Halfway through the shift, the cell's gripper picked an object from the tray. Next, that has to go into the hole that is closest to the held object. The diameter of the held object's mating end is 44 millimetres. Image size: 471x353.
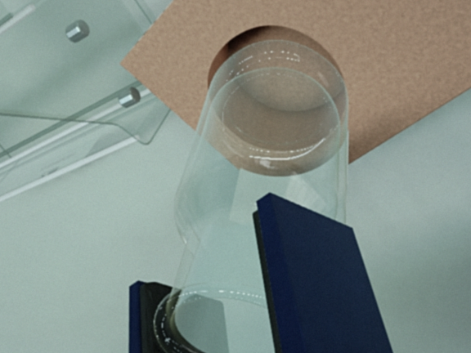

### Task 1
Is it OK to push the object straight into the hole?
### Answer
No. Tilt the object's tail end 6 deg to the left, pivoting on its leading end. Move the object 1.8 mm to the left. Then push it straight in.
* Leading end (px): [277, 101]
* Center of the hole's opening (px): [274, 92]
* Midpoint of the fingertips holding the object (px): [235, 262]
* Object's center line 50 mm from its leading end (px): [257, 211]
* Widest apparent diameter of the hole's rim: 141 px
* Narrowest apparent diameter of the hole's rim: 122 px
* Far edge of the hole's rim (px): [254, 145]
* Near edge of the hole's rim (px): [298, 30]
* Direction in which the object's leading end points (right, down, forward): [0.20, -0.69, 0.70]
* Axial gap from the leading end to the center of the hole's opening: 4.4 mm
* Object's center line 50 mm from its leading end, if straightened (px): [239, 201]
